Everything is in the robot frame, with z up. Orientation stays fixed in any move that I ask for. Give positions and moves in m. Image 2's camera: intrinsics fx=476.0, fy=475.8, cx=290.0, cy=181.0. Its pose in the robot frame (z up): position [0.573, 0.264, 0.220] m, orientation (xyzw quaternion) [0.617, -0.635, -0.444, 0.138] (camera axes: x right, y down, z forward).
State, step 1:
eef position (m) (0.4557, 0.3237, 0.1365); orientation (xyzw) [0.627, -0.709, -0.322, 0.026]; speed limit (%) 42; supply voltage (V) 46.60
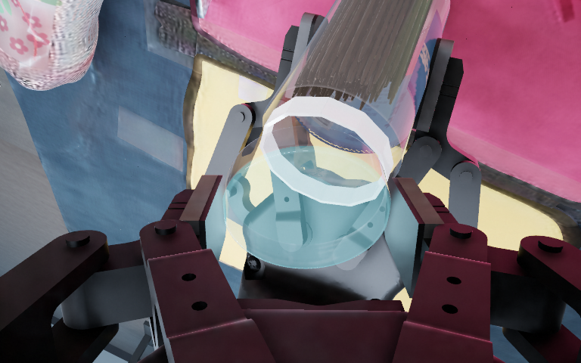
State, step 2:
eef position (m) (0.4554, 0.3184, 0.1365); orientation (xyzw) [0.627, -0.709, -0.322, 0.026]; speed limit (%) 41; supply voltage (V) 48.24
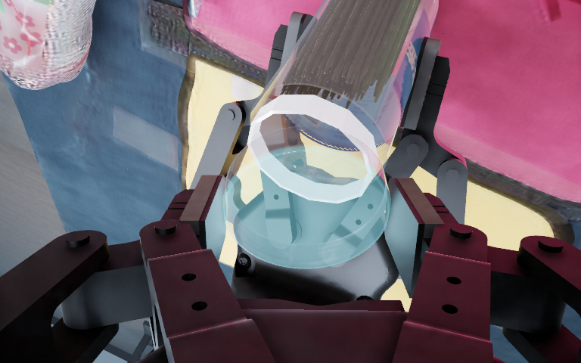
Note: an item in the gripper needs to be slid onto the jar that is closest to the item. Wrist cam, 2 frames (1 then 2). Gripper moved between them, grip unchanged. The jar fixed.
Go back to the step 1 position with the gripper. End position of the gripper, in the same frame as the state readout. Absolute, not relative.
(0.4557, 0.3237, 0.1365)
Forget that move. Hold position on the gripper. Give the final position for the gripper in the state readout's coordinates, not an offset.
(0.4554, 0.3184, 0.1365)
